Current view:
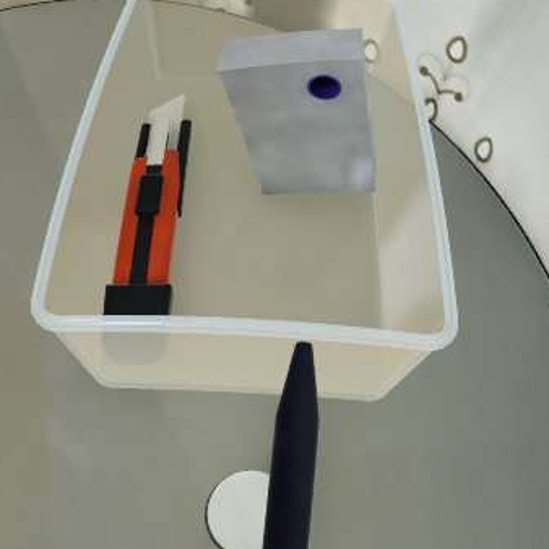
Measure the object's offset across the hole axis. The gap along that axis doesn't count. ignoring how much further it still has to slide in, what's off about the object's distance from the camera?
it's too far
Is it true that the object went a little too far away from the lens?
Yes
